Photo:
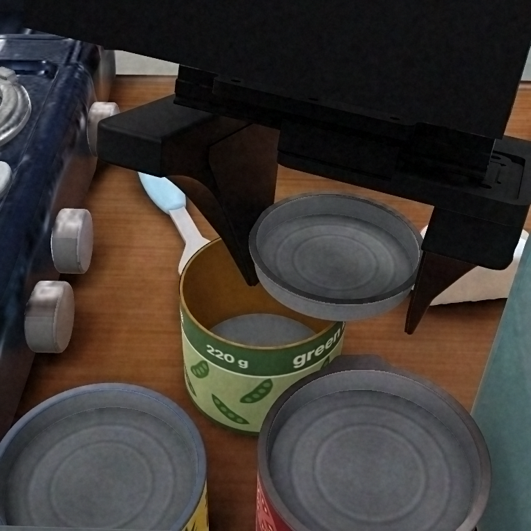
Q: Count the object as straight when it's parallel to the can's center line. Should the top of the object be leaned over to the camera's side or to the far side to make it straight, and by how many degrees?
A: To the camera's side, 3 degrees.
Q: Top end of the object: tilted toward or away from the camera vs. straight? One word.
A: away
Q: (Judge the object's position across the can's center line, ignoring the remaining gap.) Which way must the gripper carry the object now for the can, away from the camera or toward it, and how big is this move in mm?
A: Toward the camera, 5.6 mm.
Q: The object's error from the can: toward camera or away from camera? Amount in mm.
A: Away from camera, 5.6 mm.
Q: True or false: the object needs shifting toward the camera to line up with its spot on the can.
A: True
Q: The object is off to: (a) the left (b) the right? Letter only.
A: b
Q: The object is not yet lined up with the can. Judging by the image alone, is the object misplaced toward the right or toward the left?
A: Toward the right
